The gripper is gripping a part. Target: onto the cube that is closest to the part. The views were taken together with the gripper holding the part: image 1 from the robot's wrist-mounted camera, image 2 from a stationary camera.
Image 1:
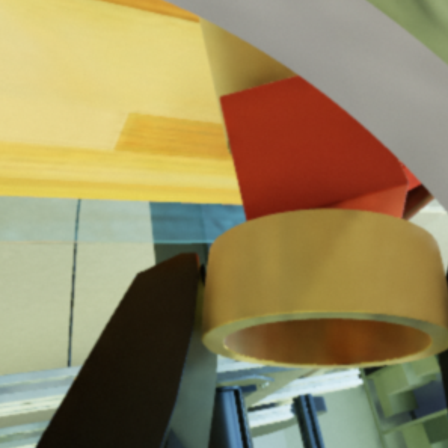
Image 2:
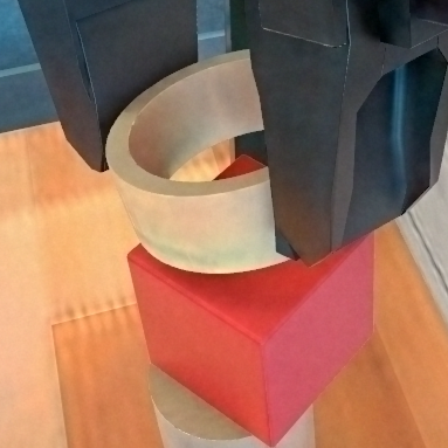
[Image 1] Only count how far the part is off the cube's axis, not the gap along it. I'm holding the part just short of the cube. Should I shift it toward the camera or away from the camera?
I should shift it away from the camera.
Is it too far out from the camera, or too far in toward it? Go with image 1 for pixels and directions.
Too far in toward the camera, 5.6 mm.
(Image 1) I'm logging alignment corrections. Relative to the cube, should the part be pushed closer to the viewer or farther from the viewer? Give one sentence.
It should be pushed farther from the viewer.
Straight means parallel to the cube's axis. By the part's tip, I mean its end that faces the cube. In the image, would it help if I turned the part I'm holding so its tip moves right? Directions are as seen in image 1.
No
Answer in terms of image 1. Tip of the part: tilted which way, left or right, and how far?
14° to the right
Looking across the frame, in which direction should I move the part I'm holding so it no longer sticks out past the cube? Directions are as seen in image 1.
To the right.
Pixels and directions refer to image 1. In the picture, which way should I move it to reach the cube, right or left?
right
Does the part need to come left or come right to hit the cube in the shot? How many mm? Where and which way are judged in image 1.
Right, 3.0 mm
